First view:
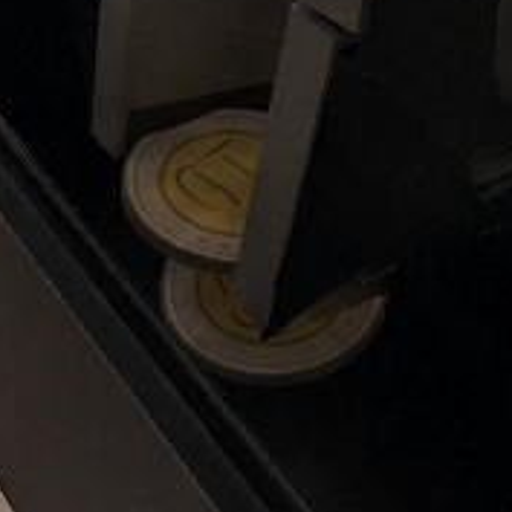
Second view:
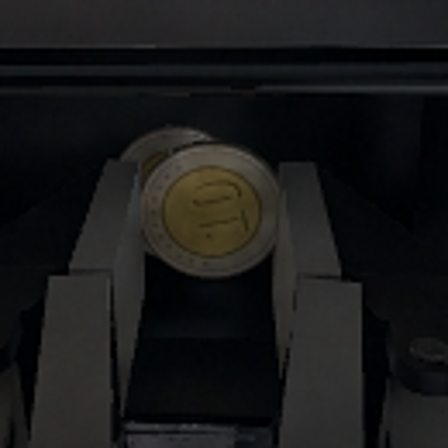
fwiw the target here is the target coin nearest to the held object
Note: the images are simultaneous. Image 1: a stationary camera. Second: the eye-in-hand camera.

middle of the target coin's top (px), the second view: (176, 195)
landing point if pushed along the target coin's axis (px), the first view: (240, 242)
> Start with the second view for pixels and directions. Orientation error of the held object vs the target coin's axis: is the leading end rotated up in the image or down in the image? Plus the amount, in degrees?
up, 12°
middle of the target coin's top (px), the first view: (271, 281)
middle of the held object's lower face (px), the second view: (211, 209)
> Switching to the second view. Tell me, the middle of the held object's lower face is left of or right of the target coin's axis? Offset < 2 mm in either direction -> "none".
right
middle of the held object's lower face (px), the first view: (235, 193)
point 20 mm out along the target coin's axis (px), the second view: (168, 220)
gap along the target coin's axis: 9.5 mm
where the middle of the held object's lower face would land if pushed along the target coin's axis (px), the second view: (212, 197)
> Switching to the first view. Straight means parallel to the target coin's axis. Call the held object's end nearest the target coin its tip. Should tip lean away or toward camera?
away
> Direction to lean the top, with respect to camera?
Toward the camera.
